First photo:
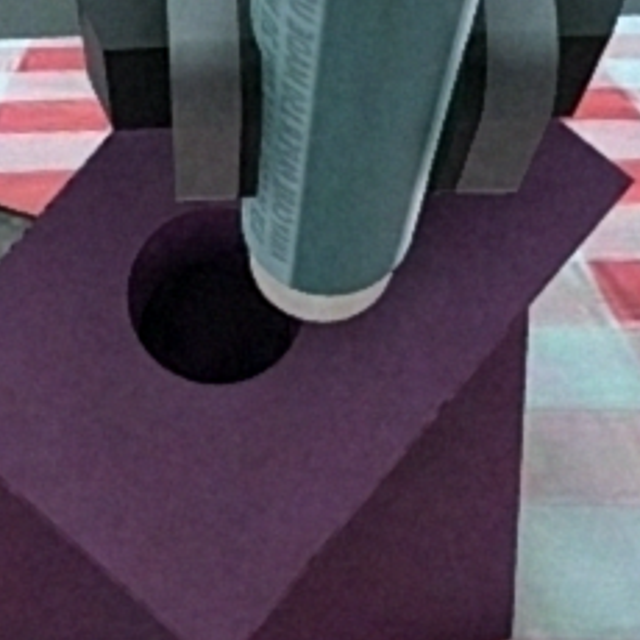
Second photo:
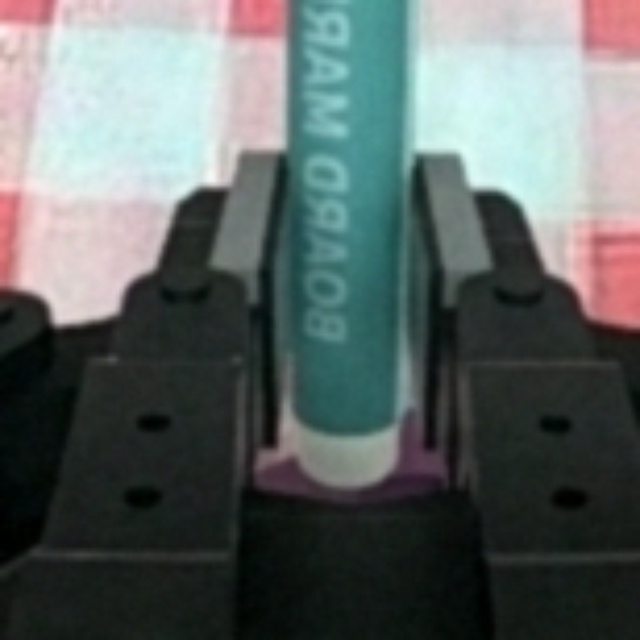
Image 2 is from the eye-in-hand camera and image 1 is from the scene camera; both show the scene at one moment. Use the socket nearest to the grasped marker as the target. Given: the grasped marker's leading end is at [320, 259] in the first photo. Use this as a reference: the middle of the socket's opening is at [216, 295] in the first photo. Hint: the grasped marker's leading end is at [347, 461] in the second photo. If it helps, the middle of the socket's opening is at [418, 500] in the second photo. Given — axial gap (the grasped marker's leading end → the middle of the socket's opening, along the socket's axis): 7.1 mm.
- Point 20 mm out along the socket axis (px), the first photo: [218, 263]
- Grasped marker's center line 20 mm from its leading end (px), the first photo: [335, 169]
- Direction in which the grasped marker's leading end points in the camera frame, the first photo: [0.04, 0.35, 0.94]
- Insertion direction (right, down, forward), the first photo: [0.04, 0.12, 0.99]
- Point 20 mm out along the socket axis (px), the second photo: [421, 370]
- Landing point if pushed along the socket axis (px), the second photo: [347, 506]
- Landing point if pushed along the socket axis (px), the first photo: [315, 270]
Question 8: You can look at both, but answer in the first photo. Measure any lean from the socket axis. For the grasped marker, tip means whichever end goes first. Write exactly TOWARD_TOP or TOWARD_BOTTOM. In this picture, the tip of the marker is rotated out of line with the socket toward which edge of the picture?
TOWARD_BOTTOM
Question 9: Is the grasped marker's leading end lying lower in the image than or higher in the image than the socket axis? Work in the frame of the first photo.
Higher
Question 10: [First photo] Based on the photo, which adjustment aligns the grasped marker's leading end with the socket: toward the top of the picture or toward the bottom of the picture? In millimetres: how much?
2.5 mm down
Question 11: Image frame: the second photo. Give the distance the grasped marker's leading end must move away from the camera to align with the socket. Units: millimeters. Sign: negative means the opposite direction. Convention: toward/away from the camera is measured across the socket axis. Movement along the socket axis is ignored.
+2.7
